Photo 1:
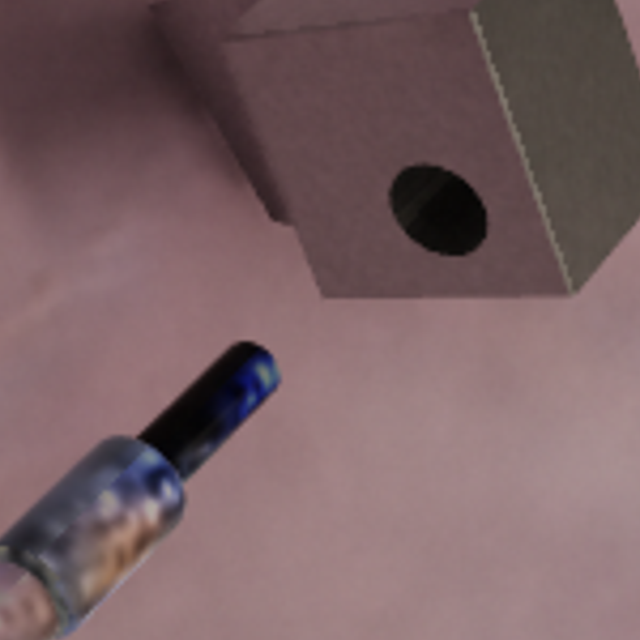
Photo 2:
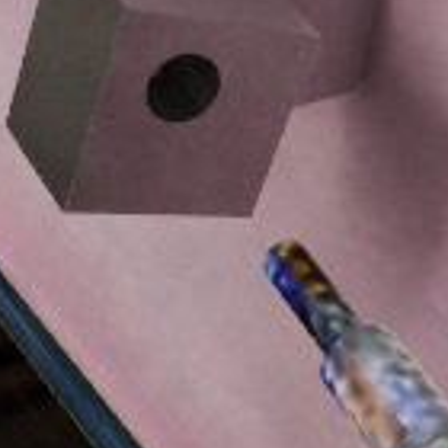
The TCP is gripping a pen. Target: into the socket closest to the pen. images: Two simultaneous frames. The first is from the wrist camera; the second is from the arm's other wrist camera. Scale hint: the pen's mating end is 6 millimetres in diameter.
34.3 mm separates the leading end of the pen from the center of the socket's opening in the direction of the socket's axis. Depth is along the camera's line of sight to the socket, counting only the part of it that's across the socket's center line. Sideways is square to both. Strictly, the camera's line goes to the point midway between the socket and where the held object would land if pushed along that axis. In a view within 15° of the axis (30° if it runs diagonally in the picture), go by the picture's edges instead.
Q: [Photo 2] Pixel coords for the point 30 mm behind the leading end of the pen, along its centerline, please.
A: (400, 414)

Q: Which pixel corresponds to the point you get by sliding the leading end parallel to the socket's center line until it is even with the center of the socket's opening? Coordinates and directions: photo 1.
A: (434, 176)

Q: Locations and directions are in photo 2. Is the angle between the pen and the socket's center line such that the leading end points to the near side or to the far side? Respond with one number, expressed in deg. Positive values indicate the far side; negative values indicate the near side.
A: -1

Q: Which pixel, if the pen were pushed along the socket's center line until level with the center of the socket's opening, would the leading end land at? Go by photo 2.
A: (168, 112)

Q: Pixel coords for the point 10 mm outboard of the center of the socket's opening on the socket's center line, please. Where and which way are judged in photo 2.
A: (214, 126)

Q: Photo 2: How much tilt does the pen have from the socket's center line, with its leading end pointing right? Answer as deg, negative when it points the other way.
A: 1

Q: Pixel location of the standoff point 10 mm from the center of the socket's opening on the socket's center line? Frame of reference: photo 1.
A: (390, 262)

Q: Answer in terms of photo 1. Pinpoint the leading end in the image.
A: (257, 362)

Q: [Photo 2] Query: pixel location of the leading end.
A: (281, 255)

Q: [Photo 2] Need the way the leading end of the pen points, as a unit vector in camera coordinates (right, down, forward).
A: [-0.56, -0.64, 0.53]

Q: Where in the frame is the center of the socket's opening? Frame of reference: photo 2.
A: (183, 88)

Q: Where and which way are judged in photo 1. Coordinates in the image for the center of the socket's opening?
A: (438, 210)

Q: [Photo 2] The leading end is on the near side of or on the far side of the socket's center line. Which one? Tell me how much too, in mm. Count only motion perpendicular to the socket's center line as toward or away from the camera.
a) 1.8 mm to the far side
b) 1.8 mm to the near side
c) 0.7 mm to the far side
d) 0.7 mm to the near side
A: a

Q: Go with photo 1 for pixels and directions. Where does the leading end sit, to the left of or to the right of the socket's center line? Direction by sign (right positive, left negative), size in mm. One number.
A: -2.6

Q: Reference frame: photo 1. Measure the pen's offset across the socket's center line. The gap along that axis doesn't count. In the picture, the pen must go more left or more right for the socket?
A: More right
